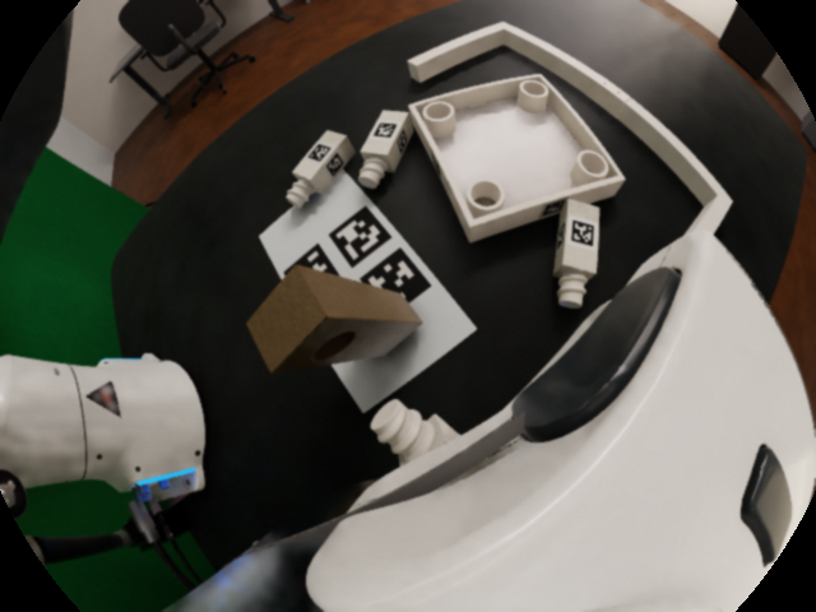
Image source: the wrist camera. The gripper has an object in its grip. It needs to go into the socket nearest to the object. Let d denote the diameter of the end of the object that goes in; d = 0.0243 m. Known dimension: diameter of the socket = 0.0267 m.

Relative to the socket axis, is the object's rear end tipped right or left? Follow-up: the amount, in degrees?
Right, 12.9 deg

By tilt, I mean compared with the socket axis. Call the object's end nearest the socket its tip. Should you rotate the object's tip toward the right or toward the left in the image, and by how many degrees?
Toward the right, 12.9°

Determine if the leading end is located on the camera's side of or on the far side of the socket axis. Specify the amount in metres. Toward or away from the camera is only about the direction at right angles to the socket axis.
Can't tell exactly from this view: somewhere between 0.0120 m to the camera's side and 0.0020 m to the camera's side. A closer look or another angle would help.

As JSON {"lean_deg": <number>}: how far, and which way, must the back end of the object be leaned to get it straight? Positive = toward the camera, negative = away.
{"lean_deg": 22.2}

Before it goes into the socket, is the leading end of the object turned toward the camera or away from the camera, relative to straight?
toward

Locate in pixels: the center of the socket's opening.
x=334, y=346

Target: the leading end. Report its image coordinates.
x=384, y=413

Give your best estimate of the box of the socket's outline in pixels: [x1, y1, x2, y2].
[313, 331, 355, 360]

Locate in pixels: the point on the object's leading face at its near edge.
x=389, y=418

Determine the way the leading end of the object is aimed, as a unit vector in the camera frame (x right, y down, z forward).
[-0.69, -0.71, -0.15]

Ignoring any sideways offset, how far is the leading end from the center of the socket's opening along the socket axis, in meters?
0.0444 m

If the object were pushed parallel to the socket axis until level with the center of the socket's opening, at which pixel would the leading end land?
x=335, y=342
